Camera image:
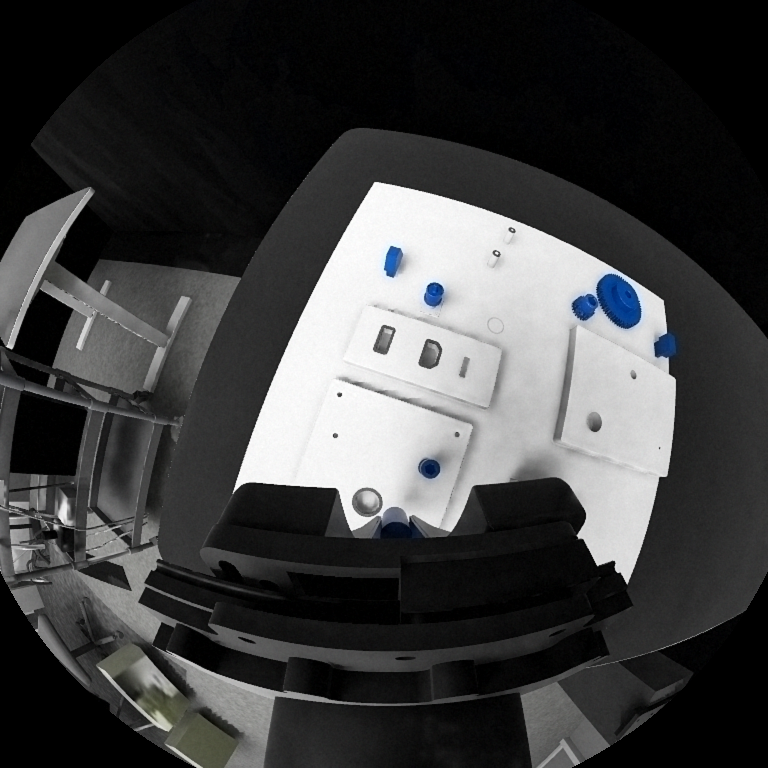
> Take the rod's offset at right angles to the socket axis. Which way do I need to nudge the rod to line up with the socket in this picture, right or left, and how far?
Left, 19.0 mm
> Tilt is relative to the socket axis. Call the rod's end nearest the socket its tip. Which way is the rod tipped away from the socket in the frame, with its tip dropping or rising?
dropping
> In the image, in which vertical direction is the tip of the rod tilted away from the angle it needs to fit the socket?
Down
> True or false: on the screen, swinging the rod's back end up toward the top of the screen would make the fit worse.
True
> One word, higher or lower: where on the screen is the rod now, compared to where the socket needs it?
lower
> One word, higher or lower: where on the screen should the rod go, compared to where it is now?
higher
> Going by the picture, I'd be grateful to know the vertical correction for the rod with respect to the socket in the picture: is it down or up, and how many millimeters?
Up, 7.7 mm
